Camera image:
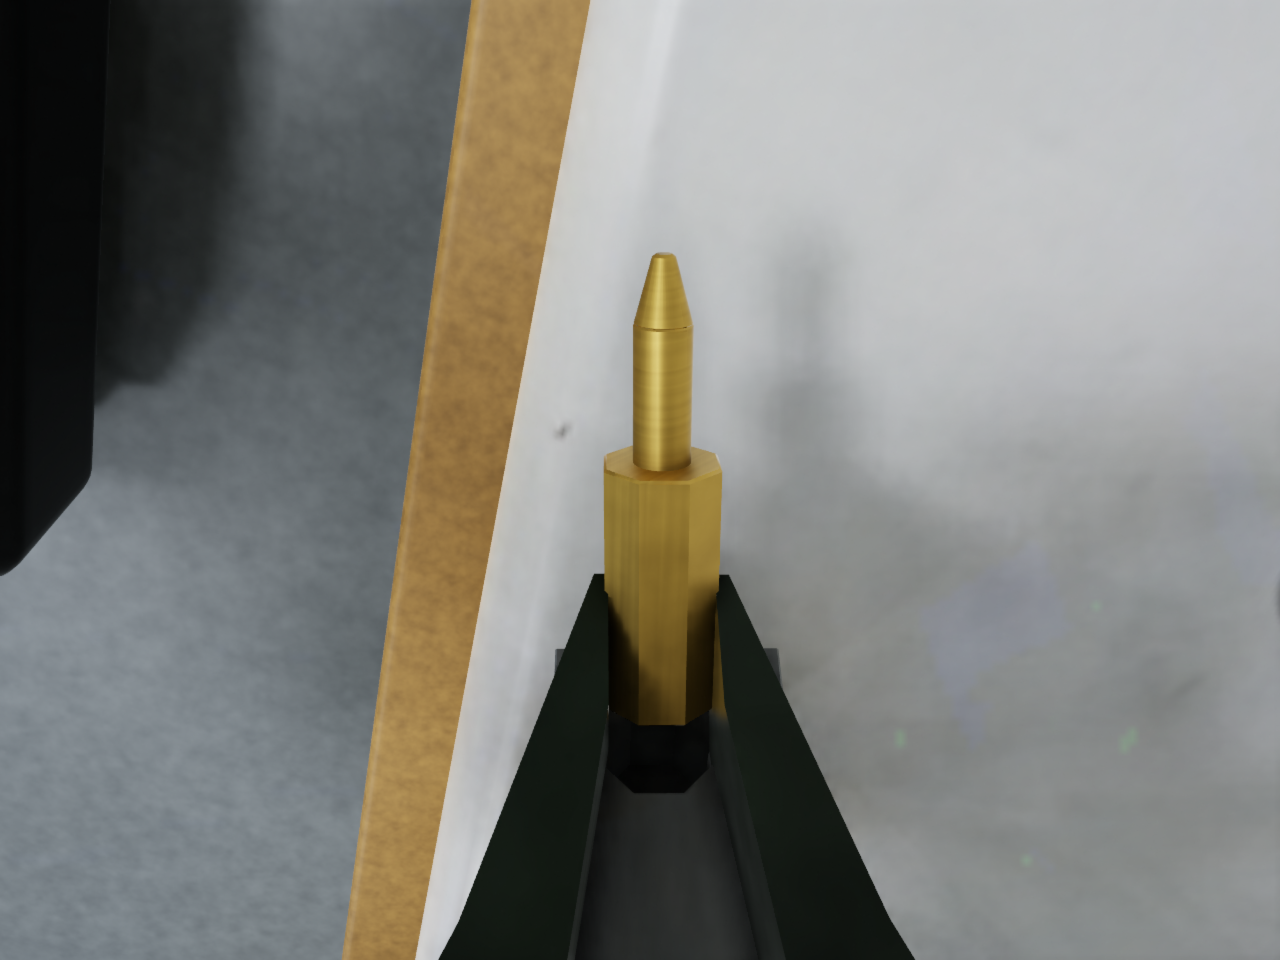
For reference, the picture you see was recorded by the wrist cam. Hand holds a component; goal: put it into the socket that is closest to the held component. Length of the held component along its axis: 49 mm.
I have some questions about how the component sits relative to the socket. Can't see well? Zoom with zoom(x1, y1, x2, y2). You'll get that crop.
zoom(330, 190, 980, 840)
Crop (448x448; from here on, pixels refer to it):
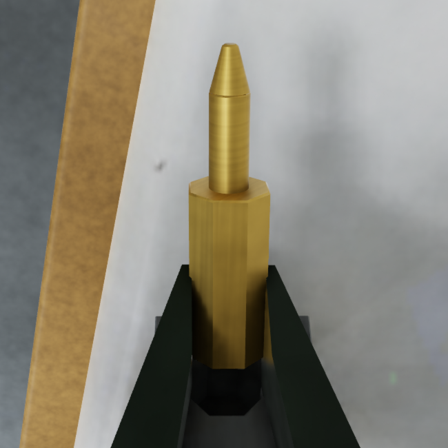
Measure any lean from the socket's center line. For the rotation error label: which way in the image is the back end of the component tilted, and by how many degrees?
Left, 3°
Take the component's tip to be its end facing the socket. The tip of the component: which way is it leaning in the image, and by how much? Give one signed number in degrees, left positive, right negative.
-3°
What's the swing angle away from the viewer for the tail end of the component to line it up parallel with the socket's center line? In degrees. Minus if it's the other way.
-28
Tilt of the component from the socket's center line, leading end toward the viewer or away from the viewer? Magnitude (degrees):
Toward, 28°
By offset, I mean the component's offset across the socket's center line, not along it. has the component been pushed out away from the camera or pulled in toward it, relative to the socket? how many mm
pushed out away from the camera, 2.9 mm
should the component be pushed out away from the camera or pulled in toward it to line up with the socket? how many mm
pulled in toward the camera, 2.9 mm
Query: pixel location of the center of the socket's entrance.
x=225, y=378
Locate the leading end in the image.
x=227, y=349
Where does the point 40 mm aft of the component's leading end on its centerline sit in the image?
x=229, y=108
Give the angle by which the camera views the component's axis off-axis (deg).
58°
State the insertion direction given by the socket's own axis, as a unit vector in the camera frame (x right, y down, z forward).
[-0.02, 0.66, 0.75]
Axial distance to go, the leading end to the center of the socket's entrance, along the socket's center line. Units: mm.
4.0 mm
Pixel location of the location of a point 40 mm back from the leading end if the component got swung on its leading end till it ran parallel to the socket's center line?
x=238, y=182
